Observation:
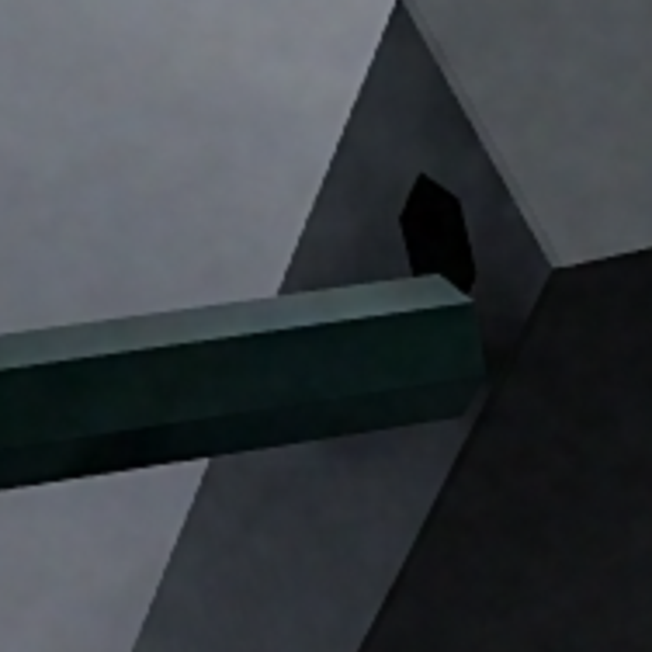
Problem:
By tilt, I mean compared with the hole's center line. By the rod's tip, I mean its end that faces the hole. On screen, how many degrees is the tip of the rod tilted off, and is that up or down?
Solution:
4°, down

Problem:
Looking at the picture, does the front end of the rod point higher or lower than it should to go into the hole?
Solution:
lower

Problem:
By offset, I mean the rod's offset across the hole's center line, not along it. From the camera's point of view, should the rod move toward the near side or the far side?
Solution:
Toward the far side.

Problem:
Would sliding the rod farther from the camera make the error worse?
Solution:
No

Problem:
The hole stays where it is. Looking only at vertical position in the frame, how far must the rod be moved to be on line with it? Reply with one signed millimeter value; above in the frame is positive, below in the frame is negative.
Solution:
+5.6 mm
